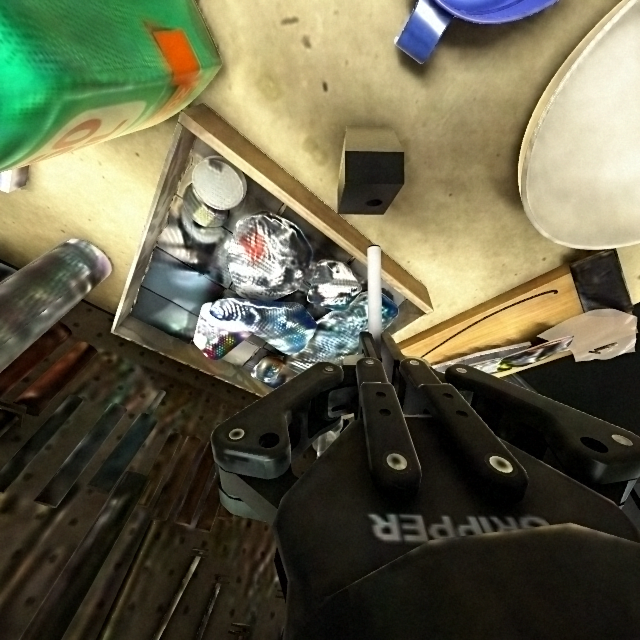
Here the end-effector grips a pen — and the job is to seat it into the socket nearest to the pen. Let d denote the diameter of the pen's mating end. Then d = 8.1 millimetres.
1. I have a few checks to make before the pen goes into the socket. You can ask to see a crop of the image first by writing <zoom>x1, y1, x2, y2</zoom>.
<zoom>320, 180, 460, 320</zoom>
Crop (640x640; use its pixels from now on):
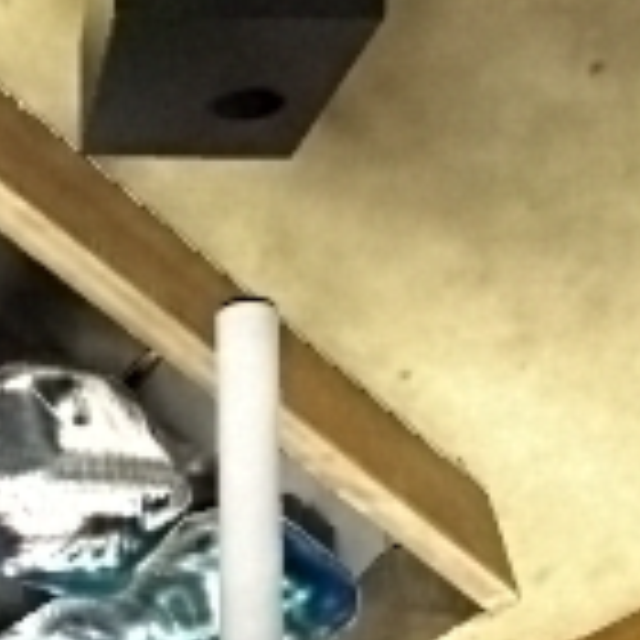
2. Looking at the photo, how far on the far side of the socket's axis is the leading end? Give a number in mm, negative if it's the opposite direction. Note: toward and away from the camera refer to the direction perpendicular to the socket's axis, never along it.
-2.0
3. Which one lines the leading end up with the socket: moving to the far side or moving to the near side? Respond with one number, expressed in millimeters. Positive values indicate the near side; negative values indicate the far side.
-2.0
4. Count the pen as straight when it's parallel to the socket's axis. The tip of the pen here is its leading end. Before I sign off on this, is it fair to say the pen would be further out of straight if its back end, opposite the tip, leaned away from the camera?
No
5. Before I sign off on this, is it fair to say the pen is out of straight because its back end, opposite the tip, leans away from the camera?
No
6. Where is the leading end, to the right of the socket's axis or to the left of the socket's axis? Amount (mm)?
0.1 mm left
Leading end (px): [247, 306]
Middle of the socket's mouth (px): [247, 105]
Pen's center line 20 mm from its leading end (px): [248, 449]
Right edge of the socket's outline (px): [282, 102]
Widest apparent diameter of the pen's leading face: 62 px
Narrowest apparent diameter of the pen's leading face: 24 px
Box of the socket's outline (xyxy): [212, 89, 282, 119]
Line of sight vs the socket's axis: 66.7 degrees
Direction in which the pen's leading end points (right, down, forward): [0.02, -0.99, 0.14]
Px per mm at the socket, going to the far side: 3.1
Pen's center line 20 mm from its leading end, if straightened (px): [247, 454]
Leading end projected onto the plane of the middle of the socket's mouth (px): [246, 98]
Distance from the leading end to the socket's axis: 2.0 mm
